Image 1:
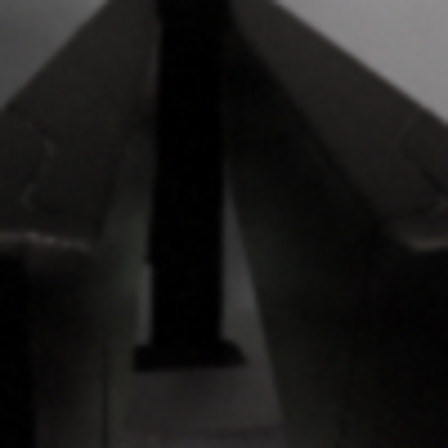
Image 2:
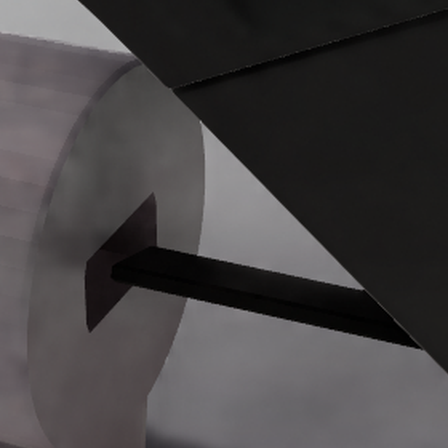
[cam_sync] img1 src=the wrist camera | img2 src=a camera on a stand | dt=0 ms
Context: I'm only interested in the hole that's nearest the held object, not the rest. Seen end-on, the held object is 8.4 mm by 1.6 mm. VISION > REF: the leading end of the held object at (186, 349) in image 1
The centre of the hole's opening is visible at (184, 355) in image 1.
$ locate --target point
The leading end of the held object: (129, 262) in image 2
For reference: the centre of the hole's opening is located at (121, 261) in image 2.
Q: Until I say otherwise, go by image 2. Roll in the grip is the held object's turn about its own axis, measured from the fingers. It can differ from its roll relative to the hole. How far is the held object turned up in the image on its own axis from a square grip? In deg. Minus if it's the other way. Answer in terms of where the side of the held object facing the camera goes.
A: 6

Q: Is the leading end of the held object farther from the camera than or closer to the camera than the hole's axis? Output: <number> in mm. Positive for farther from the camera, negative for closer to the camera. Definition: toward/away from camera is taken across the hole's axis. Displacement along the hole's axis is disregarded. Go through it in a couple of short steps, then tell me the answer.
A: Image 2: leading end at (129, 262), hole at (121, 261)
Image 1: leading end at (186, 349), hole at (184, 355)
Let g be the gap along the axis, d the offset away from image 2's camera, and s the offset downward in image 2
s ≈ -0.1 mm
In image 2 it looks 0.7 mm out along the axis: 0.92 g + 0.39 d = 0.7
In image 1 it looks 0.1 mm across the axis (right is positive): -0.95 d + 0.31 s = 0.1
Solving: g = 0.8 mm, d = -0.1 mm
Answer: -0.1

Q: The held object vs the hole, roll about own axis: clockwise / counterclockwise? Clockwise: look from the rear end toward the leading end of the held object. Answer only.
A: Clockwise

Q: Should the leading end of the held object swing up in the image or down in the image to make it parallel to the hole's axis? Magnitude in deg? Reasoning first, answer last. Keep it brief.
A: Leading end at (129, 262)
20 mm back along its center line: (351, 310)
If it were straight, that would be at (349, 312)
The difference has a component of 2.1 px up in the image
At about 12.14 px/mm, that's 2.1 / 12.14 = 0.2 mm
Its rear end leans asin(0.2 / 20) = 1° that way, so its leading end points down in the image
Answer: Up, 1 deg
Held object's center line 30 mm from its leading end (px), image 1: (188, 95)
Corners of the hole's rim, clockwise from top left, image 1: (120, 345), (232, 339), (251, 365), (132, 372)
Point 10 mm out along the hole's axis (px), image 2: (228, 285)
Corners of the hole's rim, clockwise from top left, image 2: (155, 188), (157, 258), (86, 336), (83, 264)
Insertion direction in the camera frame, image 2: [-0.86, -0.21, 0.47]
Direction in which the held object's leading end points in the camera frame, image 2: [-0.87, -0.21, 0.45]
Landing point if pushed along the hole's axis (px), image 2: (121, 260)
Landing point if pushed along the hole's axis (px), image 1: (185, 355)
